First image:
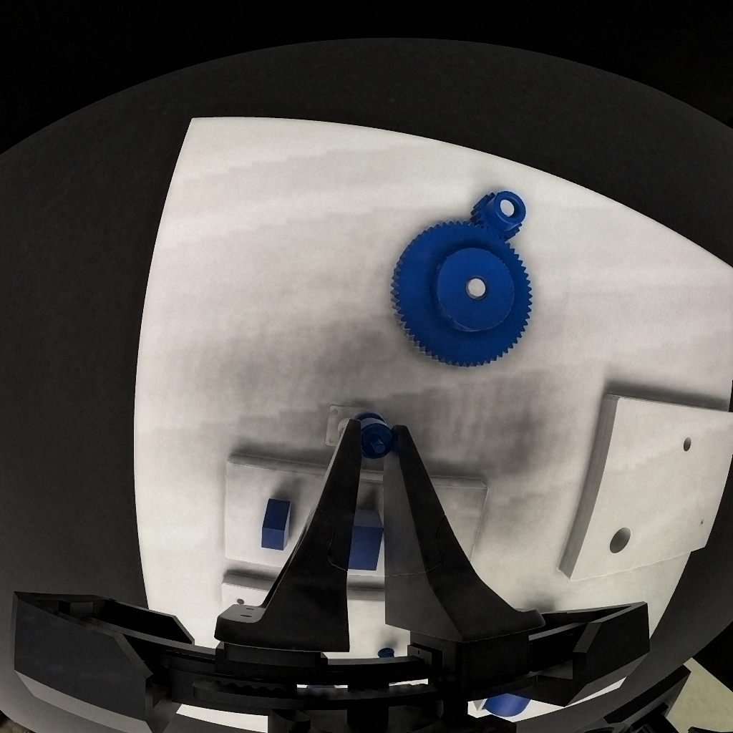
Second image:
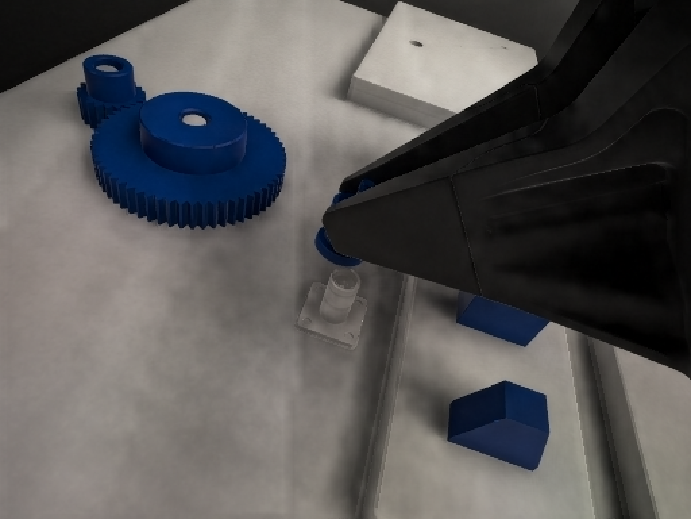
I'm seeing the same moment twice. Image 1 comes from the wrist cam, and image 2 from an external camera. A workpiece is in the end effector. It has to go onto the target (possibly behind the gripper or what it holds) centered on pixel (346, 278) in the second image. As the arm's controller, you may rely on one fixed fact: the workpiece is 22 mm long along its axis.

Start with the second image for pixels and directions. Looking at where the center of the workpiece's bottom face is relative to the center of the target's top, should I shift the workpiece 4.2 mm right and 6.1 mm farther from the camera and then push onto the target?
No. That move goes the wrong way. Swing the workpiece's rear end 4 degrees left and 7 degrees closer to the camera, pivoting on its leading end. Shift the workpiece 4.2 mm right and 6.1 mm closer to the camera. Then push it straight on.
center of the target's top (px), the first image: (349, 436)
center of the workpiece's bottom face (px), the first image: (367, 429)
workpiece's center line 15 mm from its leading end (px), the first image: (375, 442)
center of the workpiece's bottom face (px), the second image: (339, 249)
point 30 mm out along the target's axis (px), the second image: (379, 189)
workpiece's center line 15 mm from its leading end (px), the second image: (359, 204)
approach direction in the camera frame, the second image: [-0.24, 0.67, 0.70]
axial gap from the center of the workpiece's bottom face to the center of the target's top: 3.4 mm
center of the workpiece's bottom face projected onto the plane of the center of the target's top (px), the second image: (336, 257)
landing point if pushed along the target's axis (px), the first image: (366, 427)
